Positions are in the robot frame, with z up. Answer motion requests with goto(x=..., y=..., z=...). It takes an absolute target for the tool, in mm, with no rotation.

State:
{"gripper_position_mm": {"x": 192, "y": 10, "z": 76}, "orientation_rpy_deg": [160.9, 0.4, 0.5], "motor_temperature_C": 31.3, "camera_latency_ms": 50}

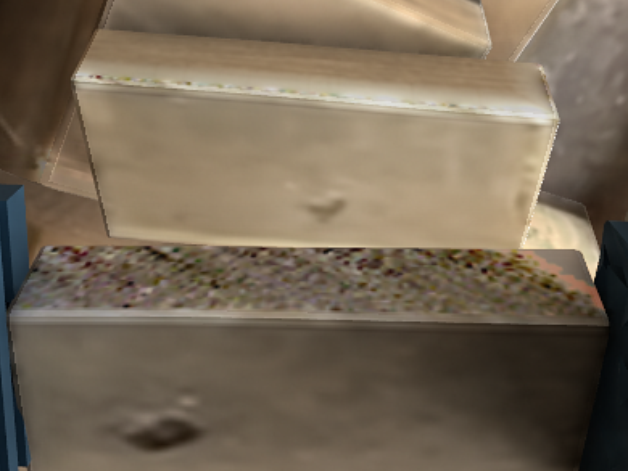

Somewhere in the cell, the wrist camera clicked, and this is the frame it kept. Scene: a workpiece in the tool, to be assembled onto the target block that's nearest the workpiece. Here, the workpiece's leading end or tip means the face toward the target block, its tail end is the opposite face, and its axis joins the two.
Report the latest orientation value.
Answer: [160.9, 0.4, 0.5]
